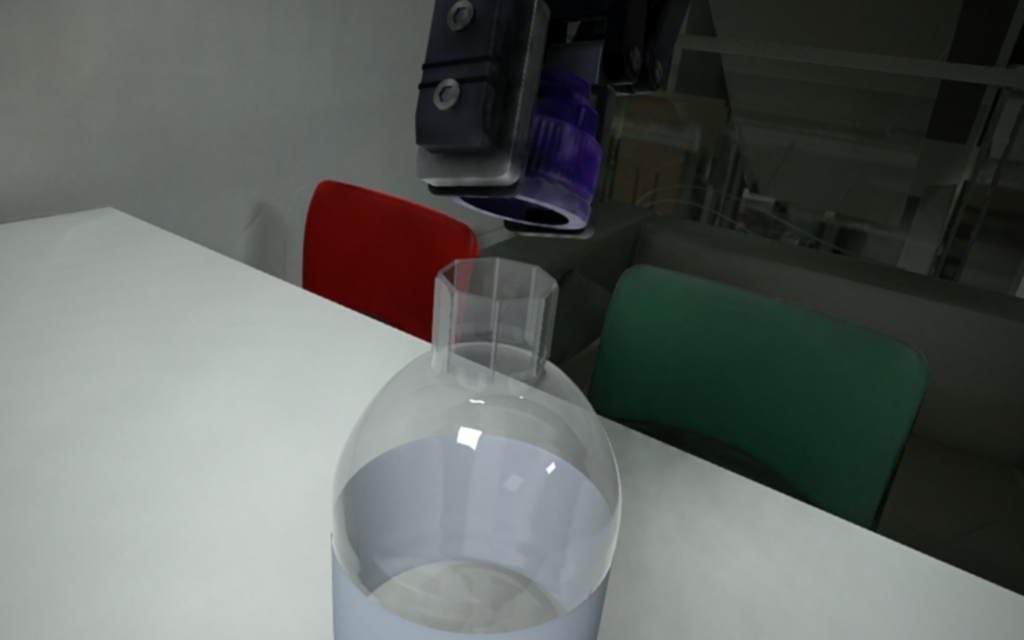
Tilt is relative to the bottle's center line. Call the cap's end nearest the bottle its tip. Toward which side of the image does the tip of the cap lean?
Left
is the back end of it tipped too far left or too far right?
right
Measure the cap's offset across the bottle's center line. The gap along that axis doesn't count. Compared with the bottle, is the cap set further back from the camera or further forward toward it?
Further back
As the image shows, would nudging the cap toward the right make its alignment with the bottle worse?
Yes
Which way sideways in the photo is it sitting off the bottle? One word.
right
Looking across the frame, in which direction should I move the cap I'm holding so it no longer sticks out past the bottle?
To the left.
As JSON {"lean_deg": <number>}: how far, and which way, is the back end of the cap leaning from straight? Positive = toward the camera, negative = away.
{"lean_deg": -26}
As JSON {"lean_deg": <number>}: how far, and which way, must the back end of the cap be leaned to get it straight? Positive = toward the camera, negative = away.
{"lean_deg": 26}
